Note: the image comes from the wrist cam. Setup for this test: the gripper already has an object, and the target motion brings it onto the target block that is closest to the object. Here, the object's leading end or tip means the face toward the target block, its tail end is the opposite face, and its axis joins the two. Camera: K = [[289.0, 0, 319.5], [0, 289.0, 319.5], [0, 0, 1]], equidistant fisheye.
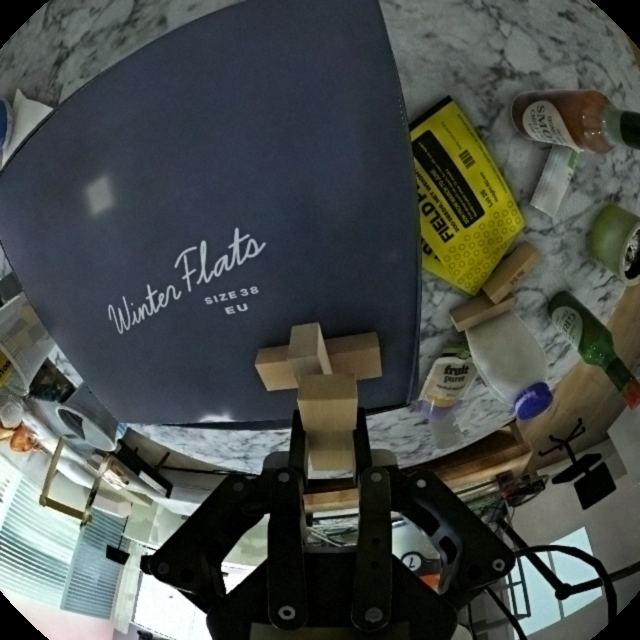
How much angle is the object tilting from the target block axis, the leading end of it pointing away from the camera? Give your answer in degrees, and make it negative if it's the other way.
-1

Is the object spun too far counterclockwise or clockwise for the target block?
Clockwise

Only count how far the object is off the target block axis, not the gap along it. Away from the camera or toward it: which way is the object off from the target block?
away

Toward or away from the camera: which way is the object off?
Away from the camera

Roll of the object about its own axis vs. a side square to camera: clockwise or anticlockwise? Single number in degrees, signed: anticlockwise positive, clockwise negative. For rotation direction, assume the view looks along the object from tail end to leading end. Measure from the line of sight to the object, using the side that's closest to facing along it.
2

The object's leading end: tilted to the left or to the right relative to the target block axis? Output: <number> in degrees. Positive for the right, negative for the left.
0

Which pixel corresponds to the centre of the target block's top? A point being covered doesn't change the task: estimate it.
(319, 405)

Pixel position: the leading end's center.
(330, 419)

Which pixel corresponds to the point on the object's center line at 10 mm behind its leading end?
(330, 435)

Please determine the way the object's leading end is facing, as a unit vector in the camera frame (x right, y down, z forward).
[0.01, -0.60, 0.80]

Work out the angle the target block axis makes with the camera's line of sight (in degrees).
53°

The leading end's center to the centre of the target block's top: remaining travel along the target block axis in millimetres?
6 mm

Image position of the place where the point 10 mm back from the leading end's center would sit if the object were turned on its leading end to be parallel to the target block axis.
(330, 435)

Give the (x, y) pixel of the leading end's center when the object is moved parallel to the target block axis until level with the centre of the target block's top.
(330, 410)
